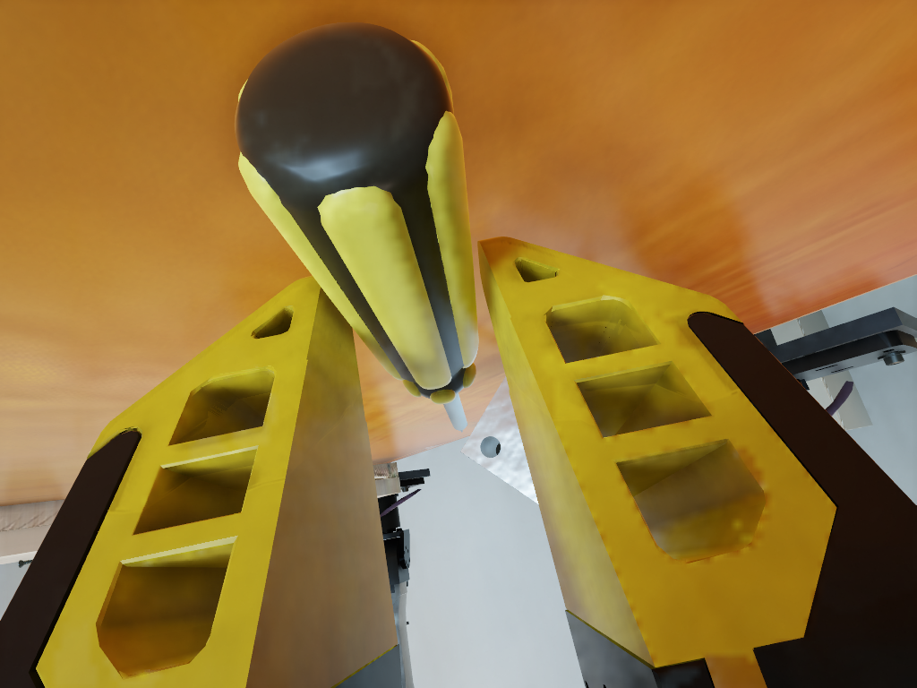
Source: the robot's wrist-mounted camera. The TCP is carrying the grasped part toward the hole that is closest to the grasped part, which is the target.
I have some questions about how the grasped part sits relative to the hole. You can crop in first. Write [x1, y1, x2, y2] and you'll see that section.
[410, 370, 530, 490]
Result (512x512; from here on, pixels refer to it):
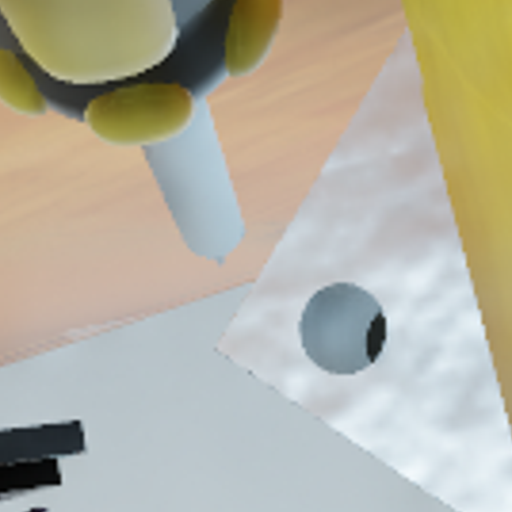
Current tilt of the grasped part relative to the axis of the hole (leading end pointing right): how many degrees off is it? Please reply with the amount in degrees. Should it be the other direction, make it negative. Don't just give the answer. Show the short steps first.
Leading end at (221, 253)
50 mm back along its center line: (174, 127)
If it were straight, that would be at (23, 193)
The difference has a component of 143.1 px right
At about 13.02 px/mm, that's 143.1 / 13.02 = 11.0 mm
Its tail end leans asin(11.0 / 50) = 13° that way, so its leading end points left
So: -13
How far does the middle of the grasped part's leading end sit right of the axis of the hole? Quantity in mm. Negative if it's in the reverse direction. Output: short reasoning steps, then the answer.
Leading end at (221, 253), hole at (342, 328)
Gap along the axis ≈ 29.7 mm
Pushed straight in, it lands at (301, 277)
Its miss has a component of 40.8 px left
Scale that way ≈ 9.09 px/mm
Offset = 40.8 / 9.09 = 4.5 mm
So: -4.5
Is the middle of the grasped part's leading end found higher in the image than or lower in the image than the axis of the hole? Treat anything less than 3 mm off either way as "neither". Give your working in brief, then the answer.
Leading end at (221, 253), hole at (342, 328)
Gap along the axis ≈ 29.7 mm
Pushed straight in, it lands at (301, 277)
Its miss has a component of 51.6 px up in the image
Scale that way ≈ 9.51 px/mm
Offset = 51.6 / 9.51 = 5.4 mm
So: Higher
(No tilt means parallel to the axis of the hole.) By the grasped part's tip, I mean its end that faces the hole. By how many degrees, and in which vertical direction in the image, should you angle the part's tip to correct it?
5° up
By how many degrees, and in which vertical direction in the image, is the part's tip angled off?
5° down
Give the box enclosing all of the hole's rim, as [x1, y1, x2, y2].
[298, 282, 386, 374]
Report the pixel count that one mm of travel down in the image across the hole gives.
9.6
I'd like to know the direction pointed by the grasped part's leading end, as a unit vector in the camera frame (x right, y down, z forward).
[0.08, 0.34, 0.94]
